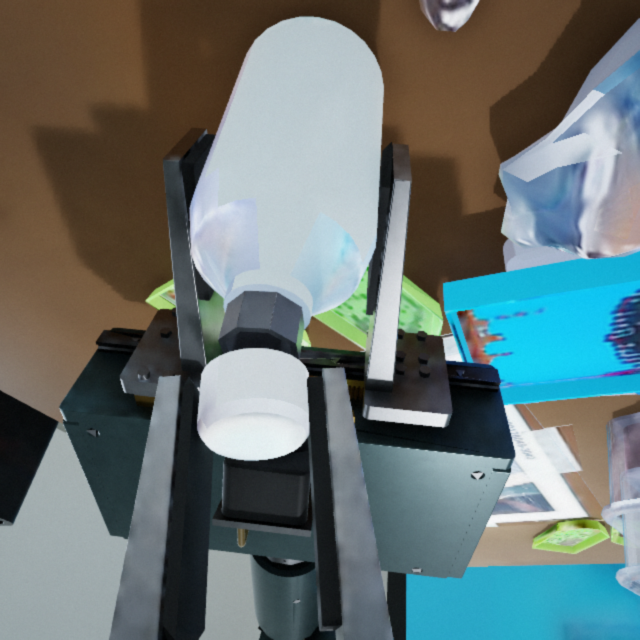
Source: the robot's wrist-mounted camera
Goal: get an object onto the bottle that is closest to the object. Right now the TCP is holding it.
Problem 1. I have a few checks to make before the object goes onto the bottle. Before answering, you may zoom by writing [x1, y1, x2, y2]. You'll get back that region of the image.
[160, 330, 330, 500]
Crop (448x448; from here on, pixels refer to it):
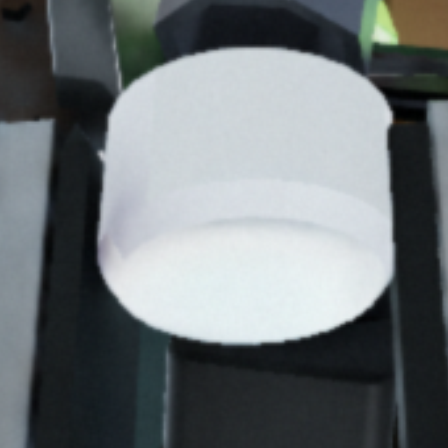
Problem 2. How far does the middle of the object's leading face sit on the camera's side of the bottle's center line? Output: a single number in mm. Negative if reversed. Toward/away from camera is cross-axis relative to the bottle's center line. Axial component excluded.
-3.3
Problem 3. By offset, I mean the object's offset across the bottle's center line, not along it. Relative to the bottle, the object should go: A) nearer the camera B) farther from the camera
A
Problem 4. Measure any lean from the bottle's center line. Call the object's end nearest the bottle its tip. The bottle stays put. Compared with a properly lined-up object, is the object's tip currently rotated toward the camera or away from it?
The tip is rotated 6° away from the camera.
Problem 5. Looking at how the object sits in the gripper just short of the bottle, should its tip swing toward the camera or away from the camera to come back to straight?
Its tip should swing 6° toward the camera.
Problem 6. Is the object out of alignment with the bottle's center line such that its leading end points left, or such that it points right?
Left
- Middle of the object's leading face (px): (252, 132)
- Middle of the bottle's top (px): (261, 54)
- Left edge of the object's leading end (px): (107, 125)
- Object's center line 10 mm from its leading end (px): (252, 248)
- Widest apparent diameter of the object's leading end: 284 px
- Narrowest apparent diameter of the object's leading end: 157 px
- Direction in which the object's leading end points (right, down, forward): [-0.08, -0.76, 0.64]
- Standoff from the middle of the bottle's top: 5.1 mm
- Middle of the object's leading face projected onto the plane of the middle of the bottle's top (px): (264, 77)
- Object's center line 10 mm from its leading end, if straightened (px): (228, 251)
